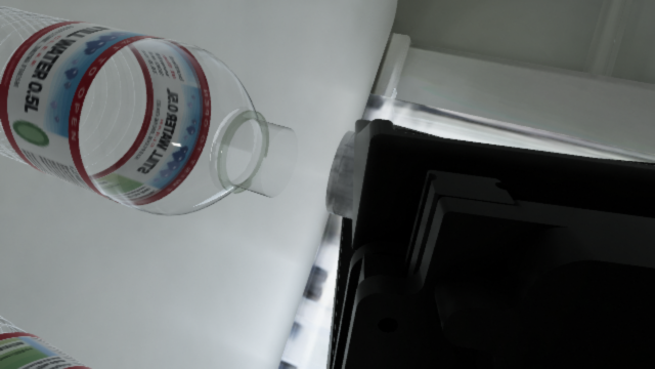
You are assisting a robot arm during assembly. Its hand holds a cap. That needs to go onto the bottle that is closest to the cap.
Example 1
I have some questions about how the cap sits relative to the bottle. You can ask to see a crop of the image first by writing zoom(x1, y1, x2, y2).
zoom(160, 30, 410, 280)
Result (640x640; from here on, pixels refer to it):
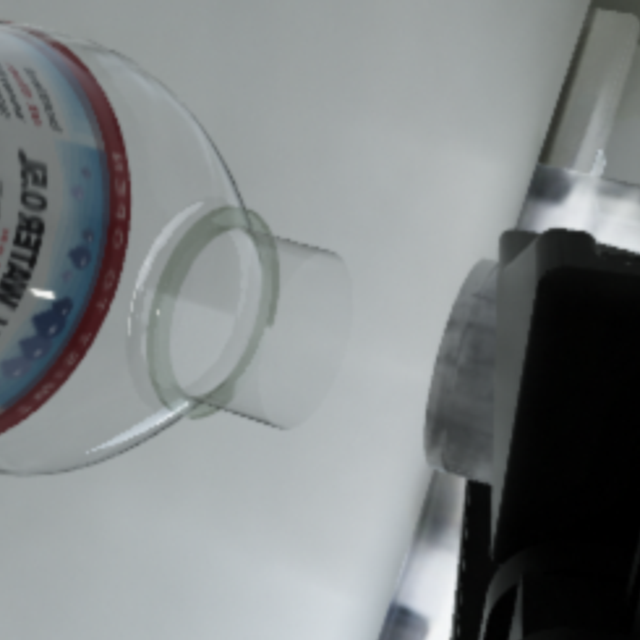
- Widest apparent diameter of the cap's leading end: 217 px
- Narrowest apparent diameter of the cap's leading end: 47 px
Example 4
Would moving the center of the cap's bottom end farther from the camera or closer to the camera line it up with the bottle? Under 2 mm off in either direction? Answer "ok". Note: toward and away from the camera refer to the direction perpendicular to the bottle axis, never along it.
Closer
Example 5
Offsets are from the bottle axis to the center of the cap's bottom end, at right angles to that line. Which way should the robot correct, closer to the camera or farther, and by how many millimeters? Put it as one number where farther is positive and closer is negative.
-5.8 mm
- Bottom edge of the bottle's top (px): (194, 420)
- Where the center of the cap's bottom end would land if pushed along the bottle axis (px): (250, 302)
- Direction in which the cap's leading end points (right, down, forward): [-0.94, -0.25, 0.24]
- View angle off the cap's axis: 77.4 deg
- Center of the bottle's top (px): (224, 315)
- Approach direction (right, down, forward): [-0.90, -0.28, 0.32]
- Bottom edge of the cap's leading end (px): (434, 468)
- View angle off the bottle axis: 59.1 deg
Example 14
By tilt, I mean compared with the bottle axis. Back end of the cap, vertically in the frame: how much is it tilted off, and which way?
1.9°, up
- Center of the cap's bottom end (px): (461, 364)
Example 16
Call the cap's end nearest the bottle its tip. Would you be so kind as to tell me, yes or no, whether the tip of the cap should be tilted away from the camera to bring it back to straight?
Yes
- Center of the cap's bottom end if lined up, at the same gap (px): (442, 381)
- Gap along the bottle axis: 32.9 mm
